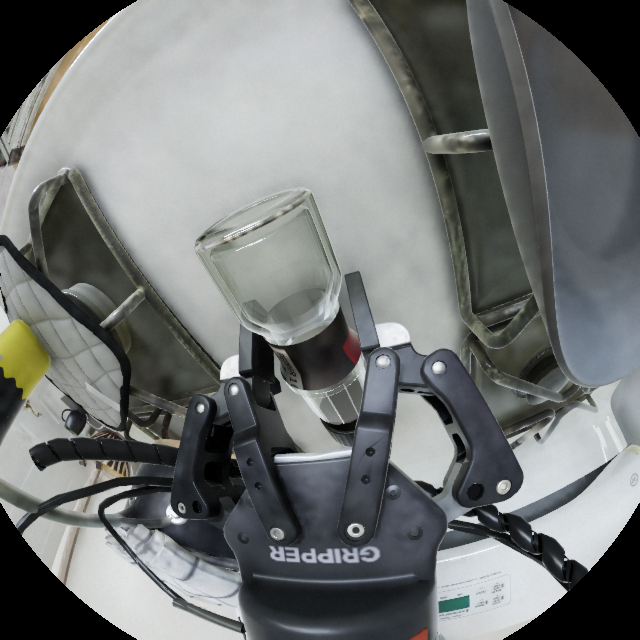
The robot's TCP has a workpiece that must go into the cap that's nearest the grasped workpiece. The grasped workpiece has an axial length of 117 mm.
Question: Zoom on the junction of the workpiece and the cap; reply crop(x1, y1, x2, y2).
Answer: crop(190, 130, 550, 490)
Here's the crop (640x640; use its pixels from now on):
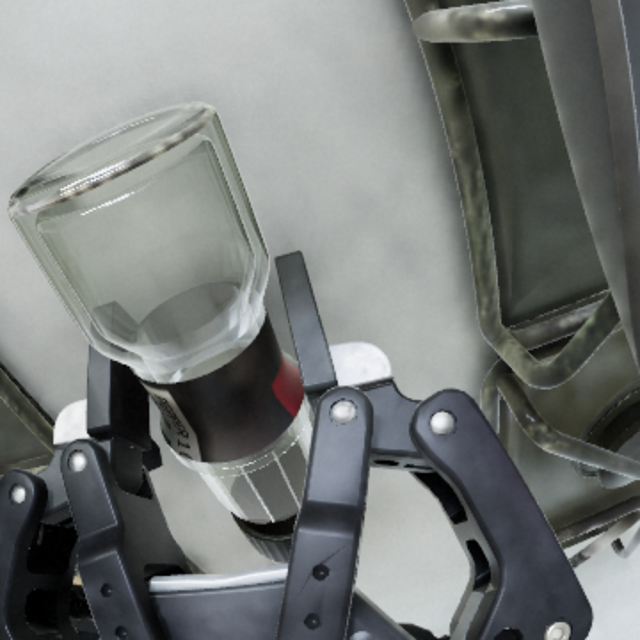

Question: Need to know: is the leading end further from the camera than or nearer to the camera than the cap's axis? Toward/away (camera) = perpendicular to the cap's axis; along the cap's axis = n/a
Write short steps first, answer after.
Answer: Leading end at (270, 476), cap at (283, 488)
Gap along the axis ≈ 12.9 mm
Pushed straight in, it lands at (279, 495)
Its miss has a component of 4.6 px nearer to the camera
Scale that way ≈ 2.18 px/mm
Offset = 4.6 / 2.18 = 2.1 mm
=> Nearer

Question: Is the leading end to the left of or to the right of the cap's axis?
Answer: Left

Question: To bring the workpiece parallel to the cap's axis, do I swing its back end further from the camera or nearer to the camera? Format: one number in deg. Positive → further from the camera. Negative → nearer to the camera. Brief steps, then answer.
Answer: If it were straight, the workpiece would be seen about 38° from end-on
It's seen about 35° from end-on
Its back end leans 38 - 35 = 3° nearer to the camera, so its leading end points further from the camera
=> 3
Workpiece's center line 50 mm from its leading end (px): (219, 379)
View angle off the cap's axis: 36°
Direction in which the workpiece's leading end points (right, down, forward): [0.33, 0.73, 0.60]
